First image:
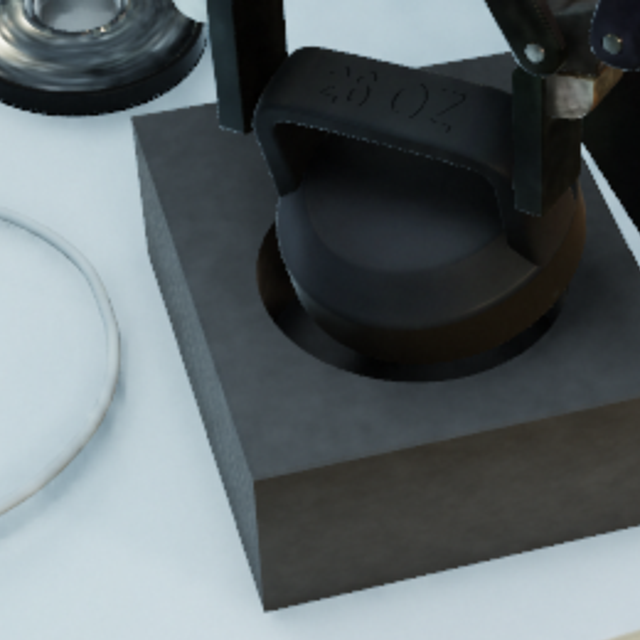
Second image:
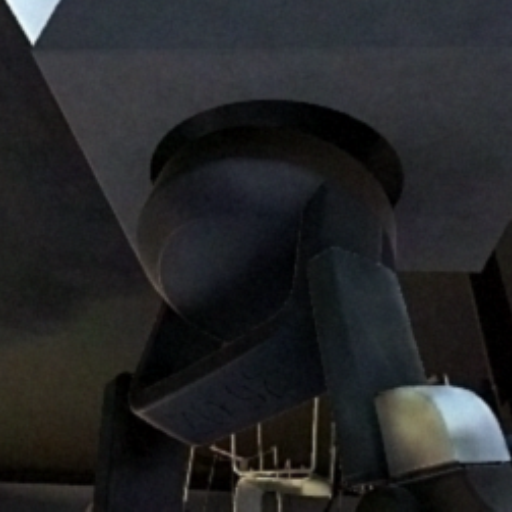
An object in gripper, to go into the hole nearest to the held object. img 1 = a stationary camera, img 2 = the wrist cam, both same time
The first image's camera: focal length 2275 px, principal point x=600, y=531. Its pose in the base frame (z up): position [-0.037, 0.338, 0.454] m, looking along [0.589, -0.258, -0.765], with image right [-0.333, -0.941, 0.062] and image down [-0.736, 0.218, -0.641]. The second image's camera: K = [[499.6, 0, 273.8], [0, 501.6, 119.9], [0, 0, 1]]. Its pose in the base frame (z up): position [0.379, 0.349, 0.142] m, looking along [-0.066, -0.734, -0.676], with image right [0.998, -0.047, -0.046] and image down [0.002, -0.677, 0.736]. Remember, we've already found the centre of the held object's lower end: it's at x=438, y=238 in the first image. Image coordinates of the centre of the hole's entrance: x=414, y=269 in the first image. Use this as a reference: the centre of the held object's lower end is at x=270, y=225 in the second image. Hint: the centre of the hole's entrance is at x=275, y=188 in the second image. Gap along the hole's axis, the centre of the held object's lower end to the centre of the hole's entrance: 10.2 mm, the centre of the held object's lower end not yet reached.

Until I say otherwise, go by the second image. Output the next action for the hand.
Swing the object's rear end 7° right and 14° away from the camera, pivoting on its leading end. Shift the object 6.0 mm towards the camera. Then slide it straight in.
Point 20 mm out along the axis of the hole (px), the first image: x=414, y=210
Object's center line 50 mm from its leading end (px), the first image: x=394, y=110
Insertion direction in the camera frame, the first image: [-0.06, 0.64, 0.77]
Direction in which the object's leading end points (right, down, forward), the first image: [0.14, 0.49, 0.86]
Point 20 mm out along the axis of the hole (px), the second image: x=272, y=245
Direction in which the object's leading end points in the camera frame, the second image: [0.16, -0.54, 0.83]
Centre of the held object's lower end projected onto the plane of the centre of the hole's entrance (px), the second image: x=272, y=198
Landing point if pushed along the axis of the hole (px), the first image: x=437, y=268
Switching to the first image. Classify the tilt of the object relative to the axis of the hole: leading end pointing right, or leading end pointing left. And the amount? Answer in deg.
Right, 12°
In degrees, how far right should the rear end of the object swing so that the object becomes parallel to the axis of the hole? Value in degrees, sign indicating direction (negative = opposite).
+12
